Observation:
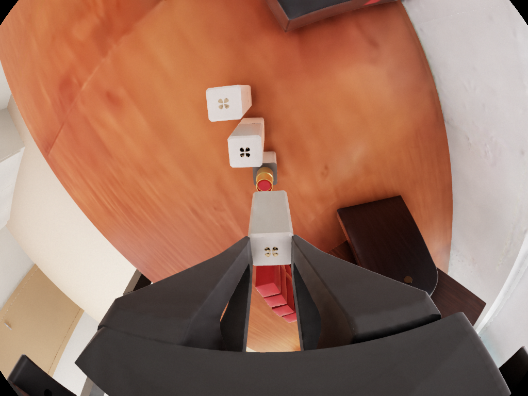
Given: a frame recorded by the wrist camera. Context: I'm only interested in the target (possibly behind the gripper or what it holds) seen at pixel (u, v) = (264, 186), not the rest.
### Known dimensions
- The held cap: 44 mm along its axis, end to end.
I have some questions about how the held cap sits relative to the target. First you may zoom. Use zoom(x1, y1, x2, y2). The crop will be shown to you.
zoom(200, 130, 330, 260)
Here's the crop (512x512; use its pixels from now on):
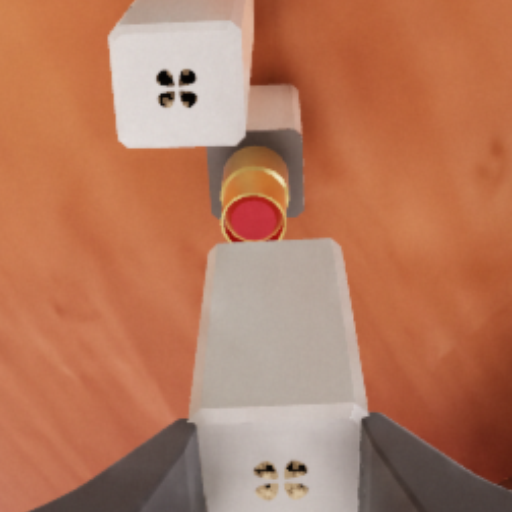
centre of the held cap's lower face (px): x=277, y=298
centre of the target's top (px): x=253, y=223
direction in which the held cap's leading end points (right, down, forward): [0.01, -0.48, 0.88]
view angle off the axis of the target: 27°
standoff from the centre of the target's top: 32 mm
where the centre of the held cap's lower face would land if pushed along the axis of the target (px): x=276, y=212

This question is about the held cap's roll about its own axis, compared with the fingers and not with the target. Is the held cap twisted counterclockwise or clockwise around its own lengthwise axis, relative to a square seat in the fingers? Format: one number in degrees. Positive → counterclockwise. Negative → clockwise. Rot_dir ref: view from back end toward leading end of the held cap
0

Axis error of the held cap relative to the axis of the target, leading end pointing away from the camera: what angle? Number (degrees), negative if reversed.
1

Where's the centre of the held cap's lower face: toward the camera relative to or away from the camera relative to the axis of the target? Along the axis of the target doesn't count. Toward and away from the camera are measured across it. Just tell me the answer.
toward

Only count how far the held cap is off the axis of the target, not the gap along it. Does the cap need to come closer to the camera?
No.
